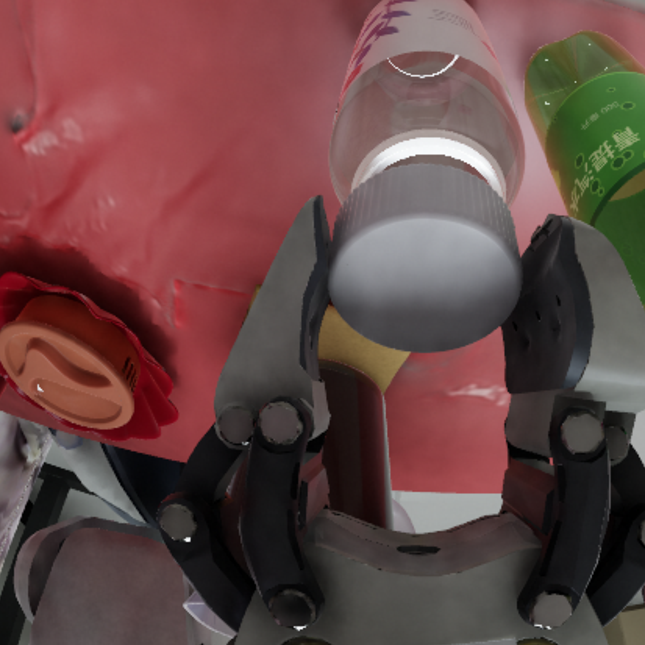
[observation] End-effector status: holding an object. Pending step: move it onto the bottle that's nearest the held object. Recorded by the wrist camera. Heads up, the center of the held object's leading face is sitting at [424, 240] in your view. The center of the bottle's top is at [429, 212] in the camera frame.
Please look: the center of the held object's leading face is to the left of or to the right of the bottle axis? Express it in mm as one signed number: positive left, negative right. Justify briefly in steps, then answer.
Leading end at [424, 240], bottle at [429, 212]
Gap along the axis ≈ 21.7 mm
Pushed straight on, it lands at [422, 190]
Its miss has a component of 5.7 px left
Scale that way ≈ 3.73 px/mm
Offset = 5.7 / 3.73 = 1.5 mm
=> 1.5
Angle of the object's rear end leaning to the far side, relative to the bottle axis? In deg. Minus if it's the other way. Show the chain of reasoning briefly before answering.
If it were straight, the object would be seen about 37° from end-on
It's seen about 38° from end-on
Its rear end leans 38 - 37 = 1° to the far side, so its leading end points to the near side
=> 1
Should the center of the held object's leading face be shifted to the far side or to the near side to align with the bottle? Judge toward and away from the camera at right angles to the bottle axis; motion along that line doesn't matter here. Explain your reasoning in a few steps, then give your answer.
Leading end at [424, 240], bottle at [429, 212]
Gap along the axis ≈ 21.7 mm
Pushed straight on, it lands at [422, 190]
Its miss has a component of 21.8 px to the near side
Scale that way ≈ 3.12 px/mm
Offset = 21.8 / 3.12 = 7.0 mm
=> Far side
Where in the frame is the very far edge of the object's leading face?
[427, 304]
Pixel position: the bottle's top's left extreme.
[352, 214]
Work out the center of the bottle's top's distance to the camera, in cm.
15.5 cm
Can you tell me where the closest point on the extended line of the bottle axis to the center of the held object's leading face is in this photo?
[431, 263]
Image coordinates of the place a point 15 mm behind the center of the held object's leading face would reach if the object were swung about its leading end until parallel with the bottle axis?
[425, 282]
